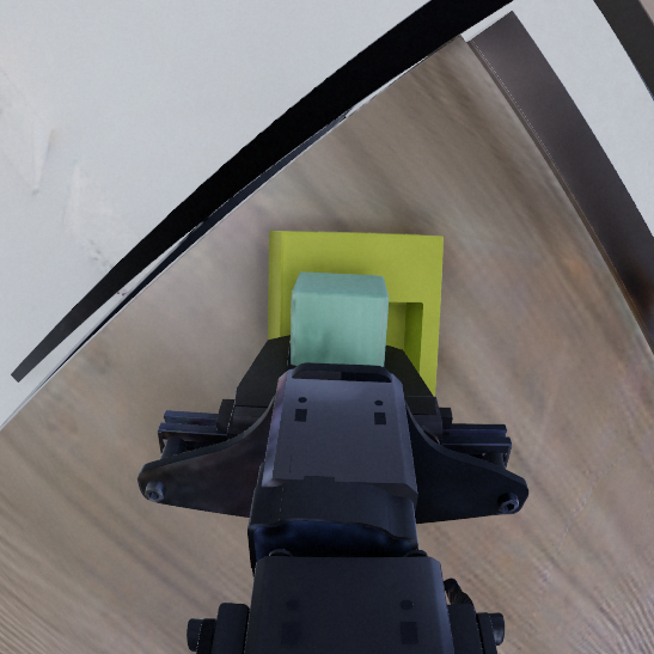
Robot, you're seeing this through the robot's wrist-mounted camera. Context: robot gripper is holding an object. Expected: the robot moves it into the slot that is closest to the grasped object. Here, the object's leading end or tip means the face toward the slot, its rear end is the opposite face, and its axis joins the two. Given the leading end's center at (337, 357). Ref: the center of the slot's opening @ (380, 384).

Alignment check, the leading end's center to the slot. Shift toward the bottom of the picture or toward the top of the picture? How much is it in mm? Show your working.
Leading end at (337, 357), slot at (380, 384)
Gap along the axis ≈ 9.7 mm
Pushed straight in, it lands at (331, 352)
Its miss has a component of 36.5 px toward the top of the picture
Scale that way ≈ 2.56 px/mm
Offset = 36.5 / 2.56 = 14.3 mm
=> 14.3 mm down
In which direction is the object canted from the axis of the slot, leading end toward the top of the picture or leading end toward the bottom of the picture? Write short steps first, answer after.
Leading end at (337, 357)
10 mm back along its center line: (337, 367)
If it were straight, that would be at (345, 364)
The difference has a component of 3.2 px toward the bottom of the picture
At about 2.84 px/mm, that's 3.2 / 2.84 = 1.1 mm
Its rear end leans asin(1.1 / 10) = 6° that way, so its leading end points toward the top of the picture
=> up
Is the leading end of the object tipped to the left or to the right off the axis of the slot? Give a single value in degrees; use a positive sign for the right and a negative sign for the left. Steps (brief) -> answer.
Leading end at (337, 357)
10 mm back along its center line: (337, 367)
If it were straight, that would be at (345, 364)
The difference has a component of 7.5 px to the left
At about 2.84 px/mm, that's 7.5 / 2.84 = 2.6 mm
Its rear end leans asin(2.6 / 10) = 15° that way, so its leading end points to the right
=> +15
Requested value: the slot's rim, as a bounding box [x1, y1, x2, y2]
[338, 301, 423, 465]
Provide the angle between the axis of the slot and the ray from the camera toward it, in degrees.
25
